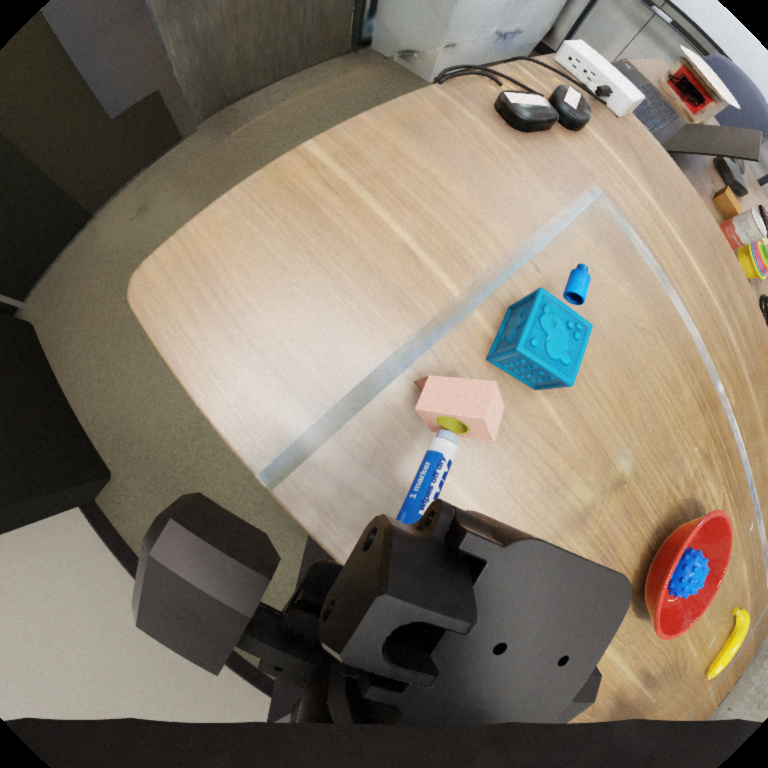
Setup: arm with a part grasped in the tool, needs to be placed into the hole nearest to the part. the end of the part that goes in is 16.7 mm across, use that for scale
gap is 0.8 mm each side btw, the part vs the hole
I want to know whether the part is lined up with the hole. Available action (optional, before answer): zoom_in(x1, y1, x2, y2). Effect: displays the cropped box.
zoom_in(380, 390, 520, 530)
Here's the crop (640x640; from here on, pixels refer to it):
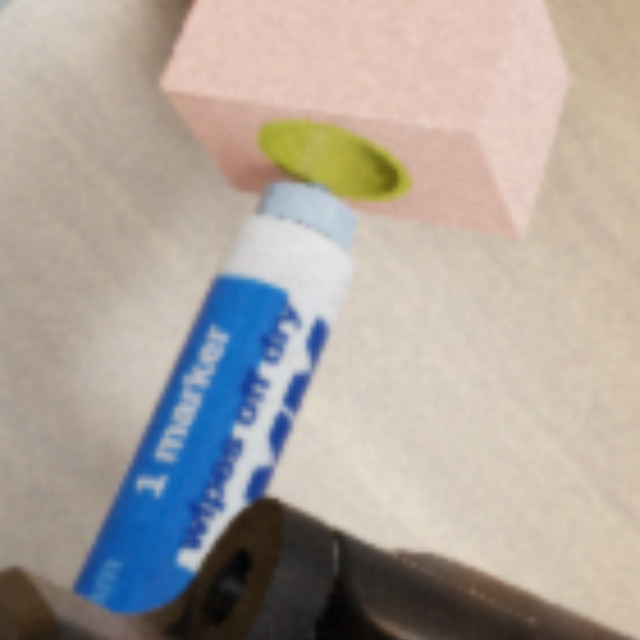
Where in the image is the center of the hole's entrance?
(333, 161)
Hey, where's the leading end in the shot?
(320, 183)
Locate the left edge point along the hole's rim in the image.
(268, 138)
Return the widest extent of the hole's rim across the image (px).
138 px
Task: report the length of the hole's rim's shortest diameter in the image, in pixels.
55 px
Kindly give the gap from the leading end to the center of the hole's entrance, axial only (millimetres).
3 mm
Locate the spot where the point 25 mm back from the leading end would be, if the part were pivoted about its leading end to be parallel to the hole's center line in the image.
(256, 355)
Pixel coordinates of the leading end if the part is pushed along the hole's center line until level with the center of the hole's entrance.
(327, 165)
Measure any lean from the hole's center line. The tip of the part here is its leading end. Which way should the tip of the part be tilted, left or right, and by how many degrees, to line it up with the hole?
Left, 2 degrees
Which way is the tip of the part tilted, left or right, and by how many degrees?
Right, 2 degrees
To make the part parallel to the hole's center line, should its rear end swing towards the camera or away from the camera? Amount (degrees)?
away, 1°
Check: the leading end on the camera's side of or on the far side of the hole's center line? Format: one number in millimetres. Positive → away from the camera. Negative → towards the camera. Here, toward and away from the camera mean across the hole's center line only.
2
